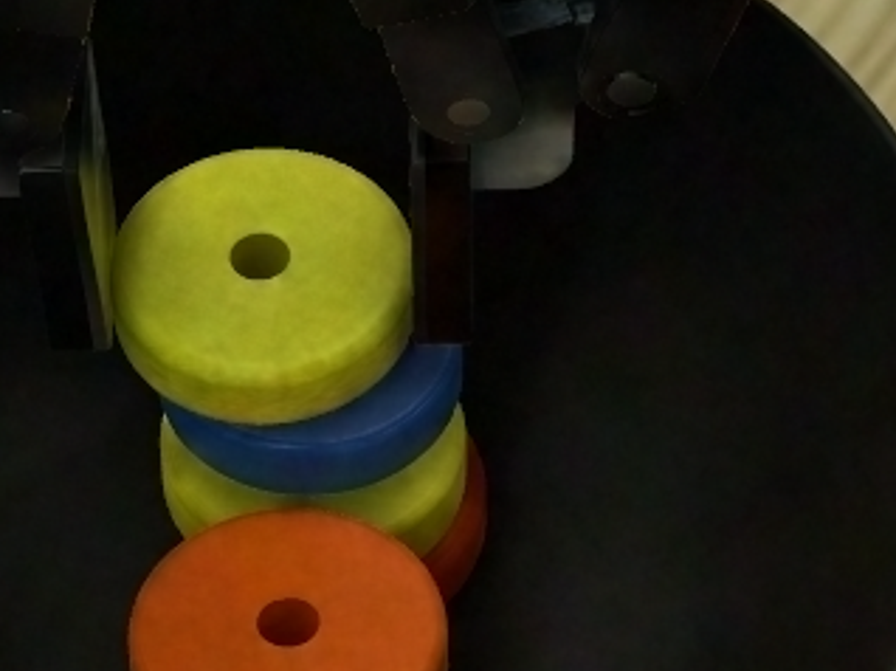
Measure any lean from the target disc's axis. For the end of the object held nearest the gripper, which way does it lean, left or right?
left
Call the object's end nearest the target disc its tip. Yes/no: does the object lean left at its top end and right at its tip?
yes
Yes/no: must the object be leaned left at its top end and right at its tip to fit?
no
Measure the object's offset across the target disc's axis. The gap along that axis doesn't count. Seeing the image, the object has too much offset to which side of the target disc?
The left
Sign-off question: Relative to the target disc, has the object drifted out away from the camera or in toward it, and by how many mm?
Out away from the camera, 1.7 mm
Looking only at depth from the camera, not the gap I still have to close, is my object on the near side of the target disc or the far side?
It's on the far side.
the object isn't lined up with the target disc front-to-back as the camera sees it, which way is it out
back, away from the camera
